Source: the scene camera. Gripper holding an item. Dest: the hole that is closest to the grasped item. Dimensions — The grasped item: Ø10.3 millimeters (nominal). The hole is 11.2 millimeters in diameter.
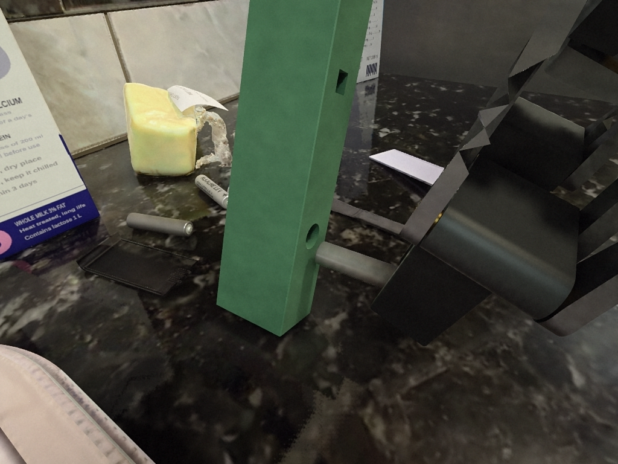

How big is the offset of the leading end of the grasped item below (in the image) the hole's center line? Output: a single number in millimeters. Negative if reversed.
5.3
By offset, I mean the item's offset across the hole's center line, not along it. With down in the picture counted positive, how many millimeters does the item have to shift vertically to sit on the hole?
-5.3 mm
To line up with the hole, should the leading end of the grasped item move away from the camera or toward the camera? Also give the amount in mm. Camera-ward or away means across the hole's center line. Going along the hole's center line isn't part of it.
toward, 5.2 mm
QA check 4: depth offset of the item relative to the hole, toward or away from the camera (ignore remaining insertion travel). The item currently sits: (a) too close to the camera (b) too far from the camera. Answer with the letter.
b
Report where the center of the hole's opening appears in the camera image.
x=312, y=236
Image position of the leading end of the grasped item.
x=319, y=252
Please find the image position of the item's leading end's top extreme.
x=323, y=240
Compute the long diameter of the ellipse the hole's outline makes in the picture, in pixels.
27 px
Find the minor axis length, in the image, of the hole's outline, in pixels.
11 px
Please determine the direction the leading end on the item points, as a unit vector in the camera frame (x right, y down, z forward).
[-0.86, -0.29, 0.42]
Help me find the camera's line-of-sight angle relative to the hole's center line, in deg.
66.0 degrees
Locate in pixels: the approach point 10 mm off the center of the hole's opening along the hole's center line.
x=333, y=243
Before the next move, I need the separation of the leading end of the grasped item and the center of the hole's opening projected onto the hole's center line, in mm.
3.2 mm
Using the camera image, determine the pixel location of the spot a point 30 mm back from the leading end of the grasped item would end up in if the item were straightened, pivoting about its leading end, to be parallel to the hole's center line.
x=385, y=276
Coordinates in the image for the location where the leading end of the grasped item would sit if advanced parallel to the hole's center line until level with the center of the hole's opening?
x=313, y=249
